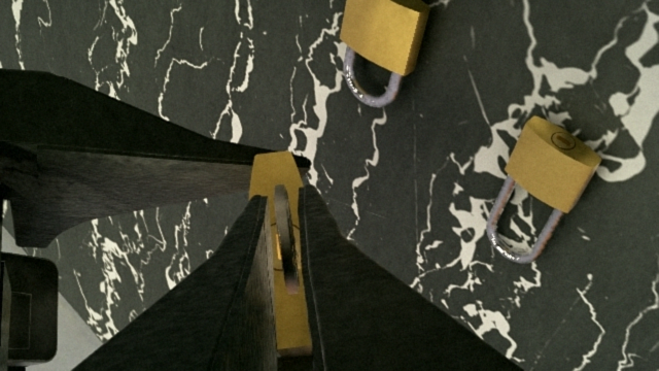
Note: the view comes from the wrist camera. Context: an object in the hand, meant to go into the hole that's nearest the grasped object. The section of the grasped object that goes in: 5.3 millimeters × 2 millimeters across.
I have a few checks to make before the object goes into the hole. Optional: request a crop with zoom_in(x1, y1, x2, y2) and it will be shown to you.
zoom_in(210, 200, 350, 340)
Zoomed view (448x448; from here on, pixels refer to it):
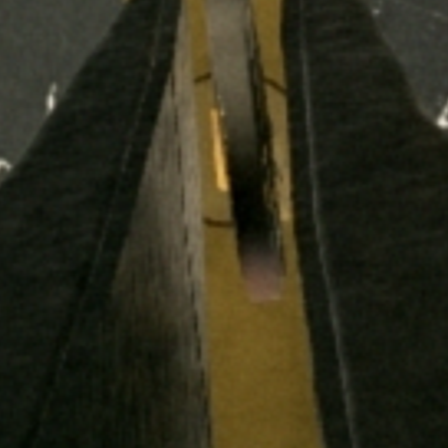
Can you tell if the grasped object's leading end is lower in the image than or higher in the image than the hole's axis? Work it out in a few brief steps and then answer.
Leading end at (275, 194), hole at (230, 147)
Gap along the axis ≈ 10.8 mm
Pushed straight in, it lands at (284, 225)
Its miss has a component of 78.5 px toward the bottom of the picture
Scale that way ≈ 13.44 px/mm
Offset = 78.5 / 13.44 = 5.8 mm
Final answer: lower
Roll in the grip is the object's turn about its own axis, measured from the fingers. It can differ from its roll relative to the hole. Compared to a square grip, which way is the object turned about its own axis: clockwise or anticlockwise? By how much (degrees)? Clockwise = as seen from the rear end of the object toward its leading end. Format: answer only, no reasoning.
anticlockwise, 5 degrees
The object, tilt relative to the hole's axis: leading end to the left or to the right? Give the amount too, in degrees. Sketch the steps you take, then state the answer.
Leading end at (275, 194)
30 mm back along its center line: (249, 137)
If it were straight, that would be at (242, 84)
The difference has a component of 7.3 px to the right
At about 17.53 px/mm, that's 7.3 / 17.53 = 0.4 mm
Its rear end leans asin(0.4 / 30) = 1° that way, so its leading end points to the left
Final answer: left, 1 degree
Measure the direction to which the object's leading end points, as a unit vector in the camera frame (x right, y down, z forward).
[0.01, 0.20, 0.98]
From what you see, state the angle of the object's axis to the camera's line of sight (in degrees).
7 degrees
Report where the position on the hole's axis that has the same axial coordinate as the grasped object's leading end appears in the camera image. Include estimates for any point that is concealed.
(218, 112)
